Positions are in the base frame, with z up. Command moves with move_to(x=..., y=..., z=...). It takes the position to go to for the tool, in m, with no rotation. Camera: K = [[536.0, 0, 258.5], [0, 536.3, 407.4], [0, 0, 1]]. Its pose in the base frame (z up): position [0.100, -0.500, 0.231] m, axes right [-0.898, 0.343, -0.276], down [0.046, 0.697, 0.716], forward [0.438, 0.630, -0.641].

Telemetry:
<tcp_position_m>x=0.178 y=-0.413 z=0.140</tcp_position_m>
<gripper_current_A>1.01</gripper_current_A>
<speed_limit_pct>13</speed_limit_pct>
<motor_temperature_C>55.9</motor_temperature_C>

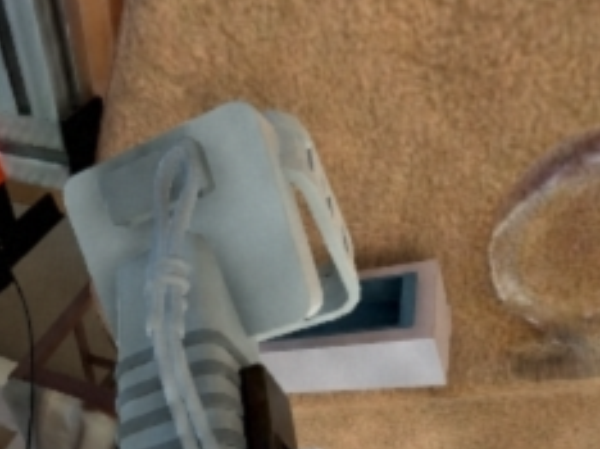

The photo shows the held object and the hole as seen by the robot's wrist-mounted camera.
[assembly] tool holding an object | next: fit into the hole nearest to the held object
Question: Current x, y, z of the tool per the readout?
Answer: x=0.178 y=-0.413 z=0.140
